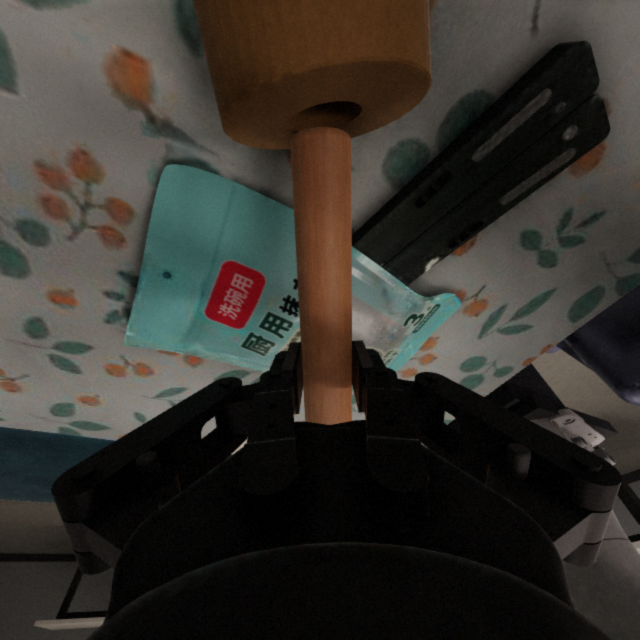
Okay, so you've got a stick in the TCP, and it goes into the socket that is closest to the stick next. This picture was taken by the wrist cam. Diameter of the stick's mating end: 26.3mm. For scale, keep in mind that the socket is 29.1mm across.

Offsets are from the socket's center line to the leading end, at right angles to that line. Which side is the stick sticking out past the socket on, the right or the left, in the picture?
left

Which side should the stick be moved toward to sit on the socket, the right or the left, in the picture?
right

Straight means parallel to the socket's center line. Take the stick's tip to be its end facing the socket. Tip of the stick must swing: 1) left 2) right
1

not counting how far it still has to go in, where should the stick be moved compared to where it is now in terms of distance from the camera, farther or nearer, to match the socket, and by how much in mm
nearer, 9.8 mm

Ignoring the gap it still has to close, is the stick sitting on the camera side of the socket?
No

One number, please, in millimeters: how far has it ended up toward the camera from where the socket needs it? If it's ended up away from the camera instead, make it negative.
-9.8 mm
